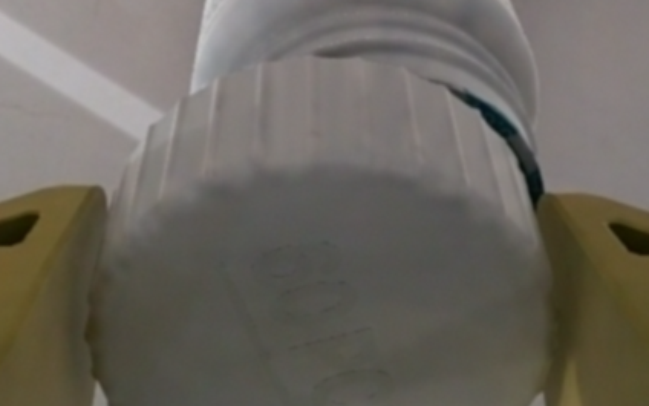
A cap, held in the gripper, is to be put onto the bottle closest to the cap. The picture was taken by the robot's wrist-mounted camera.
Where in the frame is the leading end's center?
[320, 232]
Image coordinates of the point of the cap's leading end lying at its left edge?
[113, 246]
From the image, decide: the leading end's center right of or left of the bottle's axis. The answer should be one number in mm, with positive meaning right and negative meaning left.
-6
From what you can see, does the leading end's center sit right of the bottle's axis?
no
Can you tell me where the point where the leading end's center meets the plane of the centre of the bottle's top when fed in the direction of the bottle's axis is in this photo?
[319, 210]
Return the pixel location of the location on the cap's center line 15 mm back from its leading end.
[323, 351]
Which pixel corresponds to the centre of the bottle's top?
[379, 222]
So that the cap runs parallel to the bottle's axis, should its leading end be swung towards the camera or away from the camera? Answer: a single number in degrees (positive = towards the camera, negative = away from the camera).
-1
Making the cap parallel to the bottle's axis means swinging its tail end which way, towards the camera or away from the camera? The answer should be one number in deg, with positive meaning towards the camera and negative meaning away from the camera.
1
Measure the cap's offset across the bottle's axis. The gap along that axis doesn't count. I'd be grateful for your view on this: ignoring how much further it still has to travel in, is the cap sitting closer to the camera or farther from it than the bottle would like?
closer
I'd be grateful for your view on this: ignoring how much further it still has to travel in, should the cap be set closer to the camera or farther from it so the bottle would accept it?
farther
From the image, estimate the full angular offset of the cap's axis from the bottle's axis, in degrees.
1 deg
